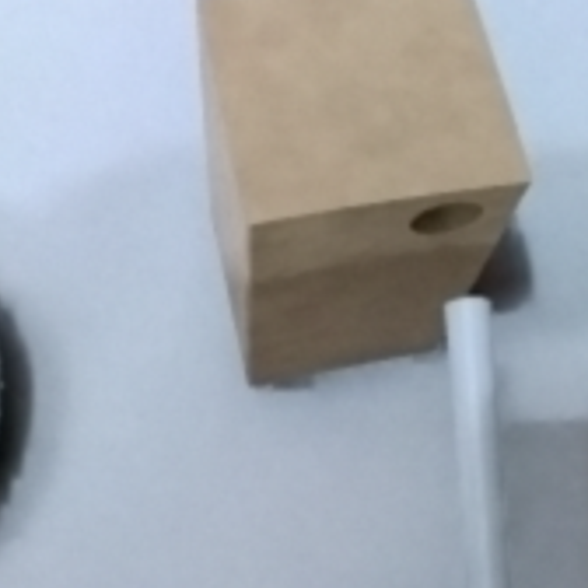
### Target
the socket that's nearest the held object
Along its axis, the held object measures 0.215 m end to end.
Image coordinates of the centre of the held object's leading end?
x=467, y=303

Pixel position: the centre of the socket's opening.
x=446, y=218

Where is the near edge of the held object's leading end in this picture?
x=466, y=298

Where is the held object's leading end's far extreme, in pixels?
x=469, y=308

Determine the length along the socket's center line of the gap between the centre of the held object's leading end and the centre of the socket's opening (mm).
13.4 mm

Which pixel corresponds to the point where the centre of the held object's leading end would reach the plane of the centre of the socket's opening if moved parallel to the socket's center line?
x=448, y=232

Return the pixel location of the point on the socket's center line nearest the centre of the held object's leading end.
x=466, y=291

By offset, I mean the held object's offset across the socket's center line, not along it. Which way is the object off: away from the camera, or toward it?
away

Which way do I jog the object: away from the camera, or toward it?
toward

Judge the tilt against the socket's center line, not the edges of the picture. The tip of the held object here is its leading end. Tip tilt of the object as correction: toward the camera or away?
As correction, the tip should be tilted 3° away from the camera.

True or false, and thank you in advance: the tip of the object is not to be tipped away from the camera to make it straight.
False

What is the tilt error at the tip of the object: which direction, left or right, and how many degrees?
Right, 11°

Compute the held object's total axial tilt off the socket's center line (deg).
11 deg
